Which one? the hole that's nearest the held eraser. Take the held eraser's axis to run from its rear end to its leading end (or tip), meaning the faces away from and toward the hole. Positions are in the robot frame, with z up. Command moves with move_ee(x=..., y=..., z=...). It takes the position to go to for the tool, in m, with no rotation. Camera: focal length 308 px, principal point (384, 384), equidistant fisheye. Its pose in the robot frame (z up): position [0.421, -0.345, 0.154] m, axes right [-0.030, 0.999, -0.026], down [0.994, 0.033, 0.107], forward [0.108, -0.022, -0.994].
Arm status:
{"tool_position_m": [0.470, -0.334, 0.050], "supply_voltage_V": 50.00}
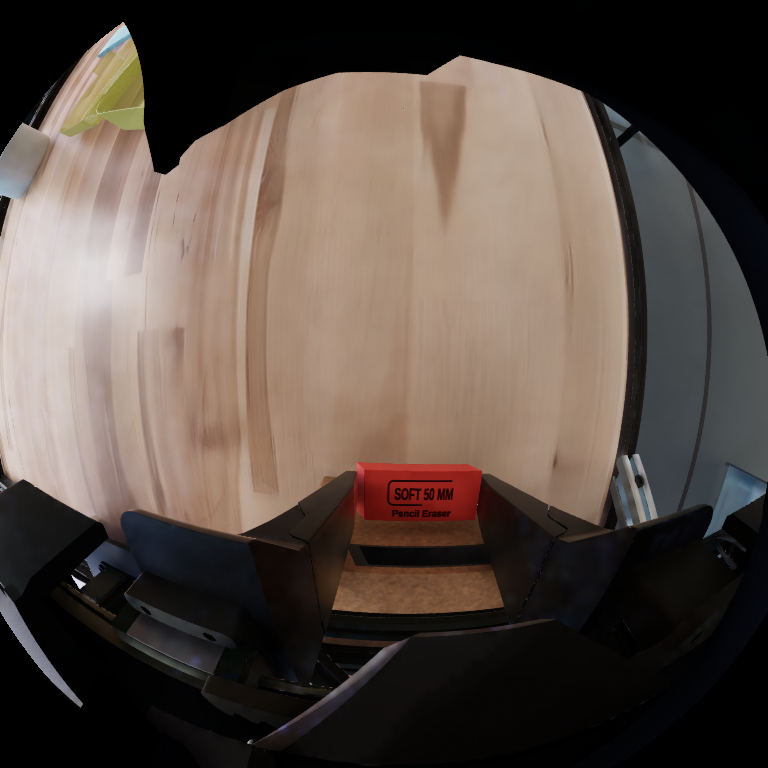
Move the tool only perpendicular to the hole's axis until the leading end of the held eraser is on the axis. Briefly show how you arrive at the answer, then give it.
Now at [0.470, -0.334, 0.050]
Move by [0.000, 0.004, 0.014]
x: 0.470 + 0.000 = 0.470
y: -0.334 + 0.004 = -0.330
z: 0.050 + 0.014 = 0.064
So: move_ee(x=0.470, y=-0.330, z=0.064)
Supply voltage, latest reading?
50.00 V
